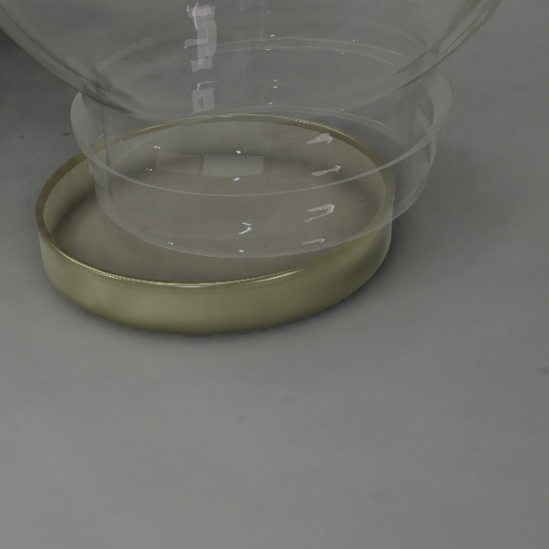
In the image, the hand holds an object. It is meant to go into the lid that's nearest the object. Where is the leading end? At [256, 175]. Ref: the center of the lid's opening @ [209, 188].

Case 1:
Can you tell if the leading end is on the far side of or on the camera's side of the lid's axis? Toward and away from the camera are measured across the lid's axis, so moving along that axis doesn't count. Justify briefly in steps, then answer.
Leading end at [256, 175], lid at [209, 188]
Gap along the axis ≈ 3.7 mm
Pushed straight in, it lands at [256, 194]
Its miss has a component of 9.0 px towards the camera
Scale that way ≈ 2.61 px/mm
Offset = 9.0 / 2.61 = 3.4 mm
Answer: camera's side

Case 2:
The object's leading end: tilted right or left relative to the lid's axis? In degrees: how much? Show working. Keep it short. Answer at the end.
Leading end at [256, 175]
20 mm back along its center line: [254, 69]
If it were straight, that would be at [254, 69]
The difference has a component of 0.3 px right
At about 6.05 px/mm, that's 0.3 / 6.05 = 0.0 mm
Its tail end leans asin(0.0 / 20) = 0° that way
Answer: 0°
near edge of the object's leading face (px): [262, 260]
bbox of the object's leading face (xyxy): [95, 108, 428, 260]
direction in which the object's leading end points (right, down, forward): [0.15, 0.78, 0.60]
